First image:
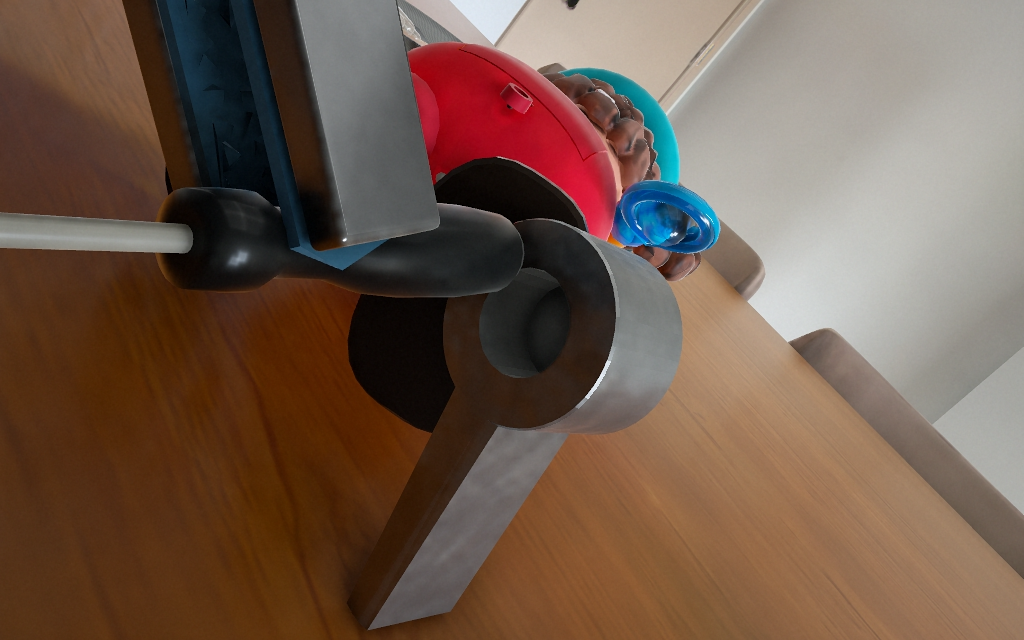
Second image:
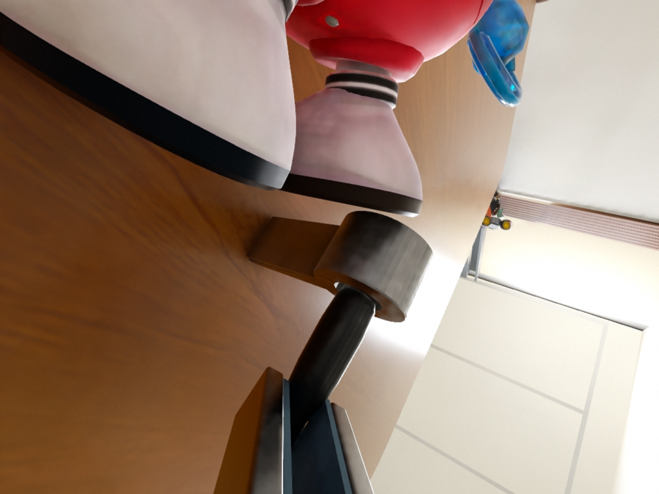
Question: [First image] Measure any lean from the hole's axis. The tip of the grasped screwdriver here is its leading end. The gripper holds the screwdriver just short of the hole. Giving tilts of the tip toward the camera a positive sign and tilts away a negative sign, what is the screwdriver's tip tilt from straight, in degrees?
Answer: -6°
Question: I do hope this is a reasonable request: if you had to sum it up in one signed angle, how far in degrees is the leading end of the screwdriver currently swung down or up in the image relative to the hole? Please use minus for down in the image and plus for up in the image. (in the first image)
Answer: +10°
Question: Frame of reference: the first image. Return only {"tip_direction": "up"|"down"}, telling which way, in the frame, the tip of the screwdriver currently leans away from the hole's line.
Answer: {"tip_direction": "up"}
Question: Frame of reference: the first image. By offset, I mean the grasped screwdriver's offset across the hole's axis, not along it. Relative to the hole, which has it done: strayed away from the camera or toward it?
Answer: away
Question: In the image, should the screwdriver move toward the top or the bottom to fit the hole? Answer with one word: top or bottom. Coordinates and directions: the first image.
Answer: bottom
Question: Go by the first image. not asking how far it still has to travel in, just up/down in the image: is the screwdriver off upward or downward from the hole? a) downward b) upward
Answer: b
